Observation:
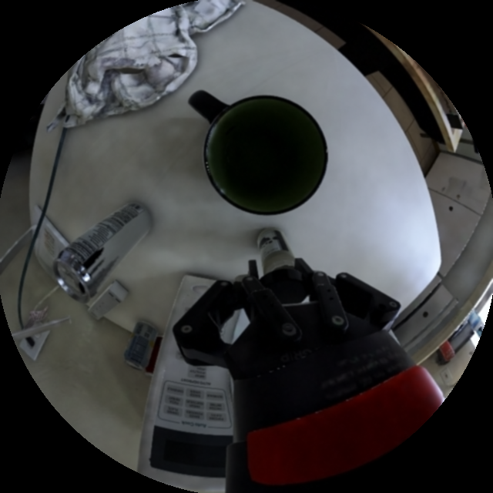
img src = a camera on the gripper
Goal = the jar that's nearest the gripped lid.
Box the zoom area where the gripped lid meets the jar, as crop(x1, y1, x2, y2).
crop(200, 210, 340, 350)
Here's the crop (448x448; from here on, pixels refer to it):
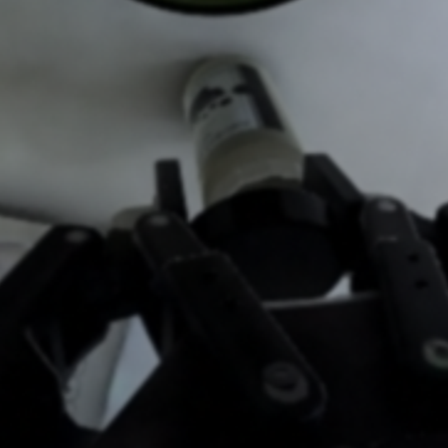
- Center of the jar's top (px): (268, 218)
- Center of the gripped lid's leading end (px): (258, 244)
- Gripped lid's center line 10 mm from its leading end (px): (265, 274)
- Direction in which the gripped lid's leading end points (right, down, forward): [-0.03, -0.61, 0.79]
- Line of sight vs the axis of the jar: 43°
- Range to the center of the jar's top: 19.1 cm
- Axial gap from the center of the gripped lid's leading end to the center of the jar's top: 32.1 mm
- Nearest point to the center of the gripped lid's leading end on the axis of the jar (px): (289, 287)
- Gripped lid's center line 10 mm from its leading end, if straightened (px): (265, 271)
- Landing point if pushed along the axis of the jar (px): (239, 175)

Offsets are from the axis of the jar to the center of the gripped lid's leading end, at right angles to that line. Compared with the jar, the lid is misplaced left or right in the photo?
Left

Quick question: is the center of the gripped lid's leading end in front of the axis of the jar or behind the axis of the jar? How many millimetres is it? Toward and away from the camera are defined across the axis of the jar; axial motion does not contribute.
21.6 mm in front

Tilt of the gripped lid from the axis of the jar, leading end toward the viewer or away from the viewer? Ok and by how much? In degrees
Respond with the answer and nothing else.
7° toward

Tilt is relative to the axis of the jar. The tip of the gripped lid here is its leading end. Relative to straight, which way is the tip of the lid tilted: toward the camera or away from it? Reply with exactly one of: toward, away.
toward
